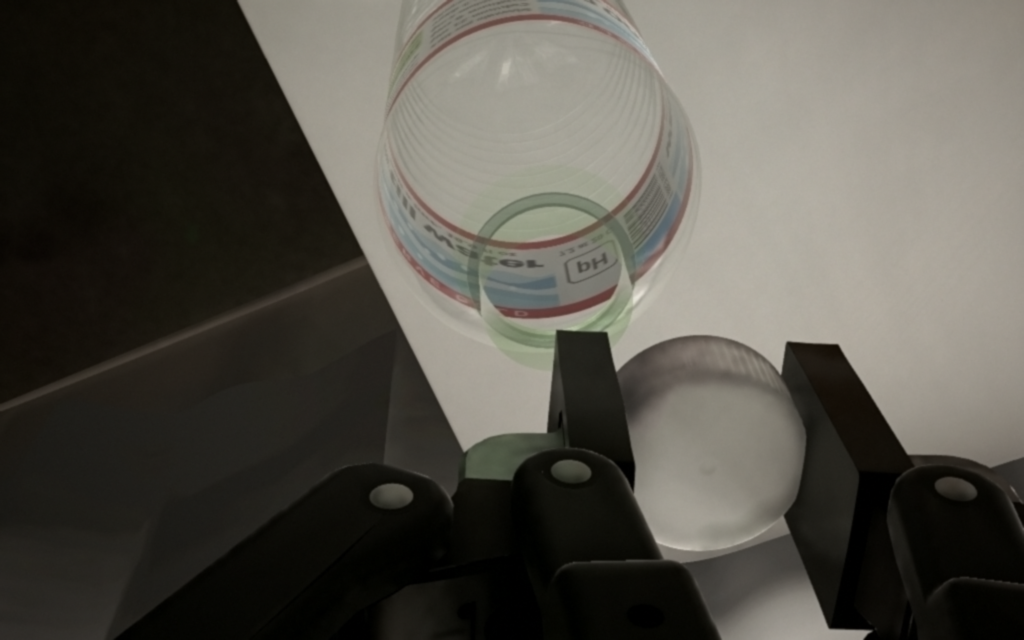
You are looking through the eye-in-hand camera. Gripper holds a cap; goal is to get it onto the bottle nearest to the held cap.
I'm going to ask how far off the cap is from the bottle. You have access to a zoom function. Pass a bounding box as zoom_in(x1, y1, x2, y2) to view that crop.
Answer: zoom_in(430, 0, 980, 550)
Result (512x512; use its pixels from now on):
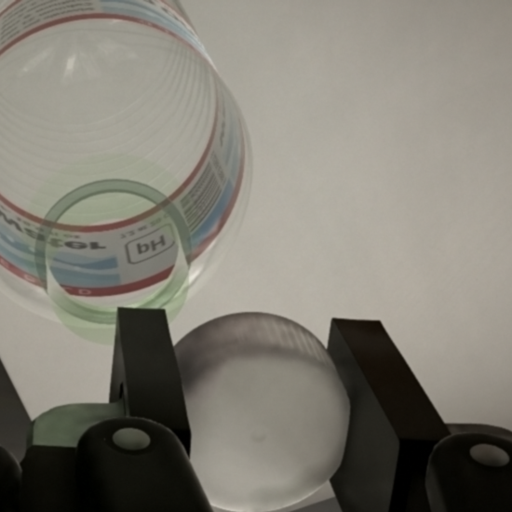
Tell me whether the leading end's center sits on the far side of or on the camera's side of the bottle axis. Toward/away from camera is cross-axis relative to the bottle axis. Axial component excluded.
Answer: far side
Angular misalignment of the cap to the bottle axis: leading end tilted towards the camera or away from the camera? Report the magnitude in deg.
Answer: away, 5 deg
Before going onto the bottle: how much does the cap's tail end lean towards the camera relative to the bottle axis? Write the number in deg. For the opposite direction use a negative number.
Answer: +5
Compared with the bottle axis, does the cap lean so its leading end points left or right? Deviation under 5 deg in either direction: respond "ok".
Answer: ok
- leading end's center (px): [245, 396]
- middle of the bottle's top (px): [113, 255]
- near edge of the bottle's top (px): [94, 183]
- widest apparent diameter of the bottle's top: 159 px
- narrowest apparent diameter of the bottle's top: 140 px
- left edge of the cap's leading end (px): [154, 417]
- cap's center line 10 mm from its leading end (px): [256, 430]
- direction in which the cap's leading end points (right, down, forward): [-0.01, -0.39, 0.92]
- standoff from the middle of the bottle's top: 40.3 mm
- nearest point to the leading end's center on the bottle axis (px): [132, 376]
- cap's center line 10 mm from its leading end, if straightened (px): [257, 435]
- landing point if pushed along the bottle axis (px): [206, 274]
